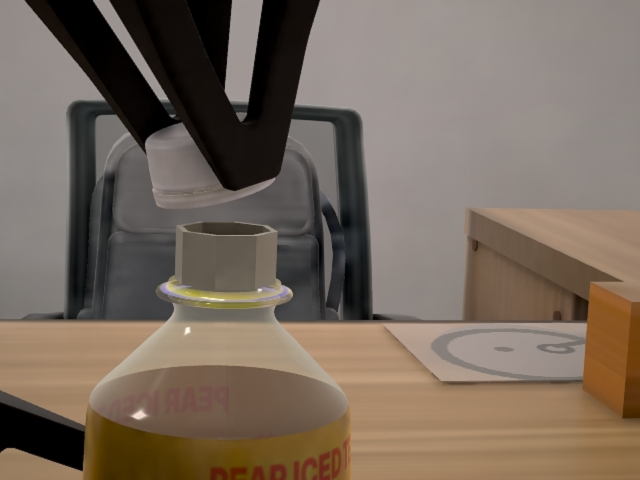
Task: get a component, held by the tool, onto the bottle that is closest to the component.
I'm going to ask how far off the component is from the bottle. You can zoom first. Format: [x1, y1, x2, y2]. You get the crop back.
[120, 100, 310, 290]
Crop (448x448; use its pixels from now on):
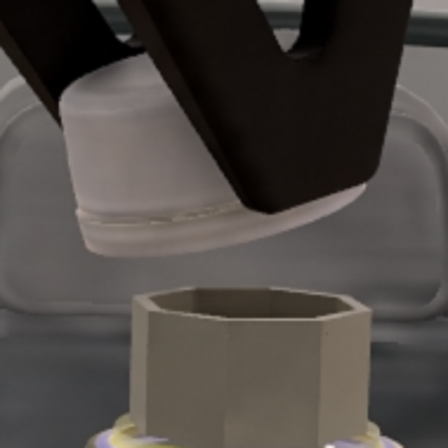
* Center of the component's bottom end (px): (226, 212)
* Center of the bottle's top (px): (251, 303)
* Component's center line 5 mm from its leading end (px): (215, 166)
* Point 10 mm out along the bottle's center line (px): (254, 202)
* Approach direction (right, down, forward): [-0.04, 0.99, 0.15]
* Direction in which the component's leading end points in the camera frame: [0.19, 0.94, 0.28]
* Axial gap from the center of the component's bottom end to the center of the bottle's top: 7.2 mm
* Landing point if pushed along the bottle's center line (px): (224, 280)
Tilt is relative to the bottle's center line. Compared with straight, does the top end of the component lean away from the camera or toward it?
toward
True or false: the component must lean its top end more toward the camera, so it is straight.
False
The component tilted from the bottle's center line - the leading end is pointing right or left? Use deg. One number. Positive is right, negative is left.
14
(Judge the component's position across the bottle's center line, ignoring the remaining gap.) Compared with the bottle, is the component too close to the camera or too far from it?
Too far
